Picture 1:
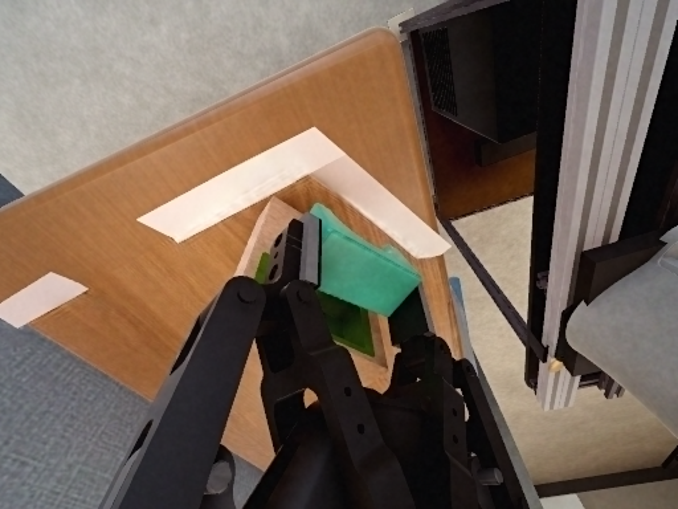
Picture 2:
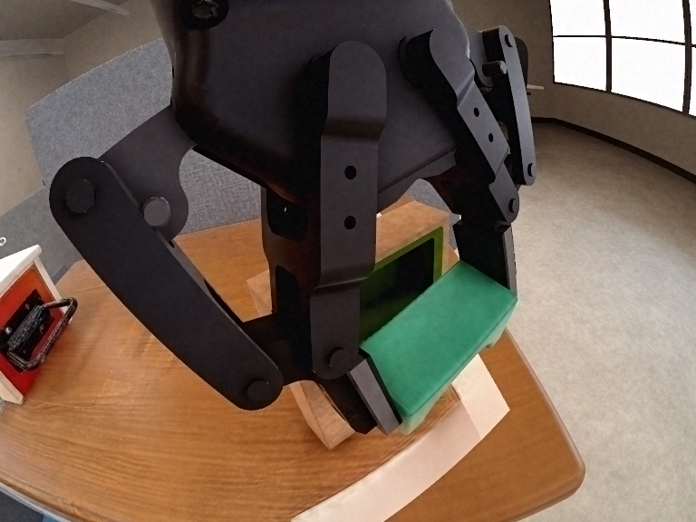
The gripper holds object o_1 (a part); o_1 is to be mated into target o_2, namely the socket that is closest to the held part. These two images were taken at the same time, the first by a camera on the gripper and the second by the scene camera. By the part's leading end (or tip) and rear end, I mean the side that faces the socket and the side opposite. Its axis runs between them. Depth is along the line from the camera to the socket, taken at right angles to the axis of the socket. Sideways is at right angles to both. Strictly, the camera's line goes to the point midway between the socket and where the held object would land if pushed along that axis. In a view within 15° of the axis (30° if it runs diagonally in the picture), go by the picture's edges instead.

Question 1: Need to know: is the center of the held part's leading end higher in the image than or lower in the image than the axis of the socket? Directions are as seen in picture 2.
Lower
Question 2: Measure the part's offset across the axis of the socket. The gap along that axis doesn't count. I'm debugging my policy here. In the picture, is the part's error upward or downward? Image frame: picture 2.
Downward
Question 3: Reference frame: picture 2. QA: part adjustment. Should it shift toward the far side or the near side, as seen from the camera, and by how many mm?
Near side, 2.1 mm
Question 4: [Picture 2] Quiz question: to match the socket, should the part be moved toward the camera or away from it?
Toward it
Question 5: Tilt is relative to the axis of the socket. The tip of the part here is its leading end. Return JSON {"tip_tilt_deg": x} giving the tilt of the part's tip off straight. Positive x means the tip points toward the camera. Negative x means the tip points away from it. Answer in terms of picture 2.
{"tip_tilt_deg": 9}
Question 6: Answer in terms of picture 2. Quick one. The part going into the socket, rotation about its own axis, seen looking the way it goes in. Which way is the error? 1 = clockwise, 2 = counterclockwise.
2
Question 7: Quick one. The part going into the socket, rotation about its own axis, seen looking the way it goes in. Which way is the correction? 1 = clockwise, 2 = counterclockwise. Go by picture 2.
1
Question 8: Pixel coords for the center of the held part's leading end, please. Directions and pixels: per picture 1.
[337, 284]
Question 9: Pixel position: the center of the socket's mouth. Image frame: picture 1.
[318, 304]
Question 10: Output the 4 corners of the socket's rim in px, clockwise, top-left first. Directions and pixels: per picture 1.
[272, 260], [359, 306], [365, 349], [261, 301]
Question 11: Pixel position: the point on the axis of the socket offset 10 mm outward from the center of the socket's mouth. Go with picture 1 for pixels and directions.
[329, 293]
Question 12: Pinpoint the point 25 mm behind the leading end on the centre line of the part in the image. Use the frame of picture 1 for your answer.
[366, 247]
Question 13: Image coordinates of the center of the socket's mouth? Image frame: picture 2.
[385, 297]
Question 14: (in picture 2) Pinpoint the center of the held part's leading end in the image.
[408, 323]
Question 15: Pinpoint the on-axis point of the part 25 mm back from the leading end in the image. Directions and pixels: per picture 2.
[457, 363]
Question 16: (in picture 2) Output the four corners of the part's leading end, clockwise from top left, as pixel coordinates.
[344, 355], [460, 256], [451, 300], [355, 387]
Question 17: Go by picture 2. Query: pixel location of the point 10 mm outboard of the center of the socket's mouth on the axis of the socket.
[403, 308]
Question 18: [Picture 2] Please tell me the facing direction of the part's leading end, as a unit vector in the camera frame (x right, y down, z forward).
[-0.64, -0.50, 0.59]
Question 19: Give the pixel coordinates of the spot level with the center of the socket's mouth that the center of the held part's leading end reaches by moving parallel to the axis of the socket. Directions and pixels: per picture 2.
[383, 306]
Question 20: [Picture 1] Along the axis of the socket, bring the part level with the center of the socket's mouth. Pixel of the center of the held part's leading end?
[321, 300]
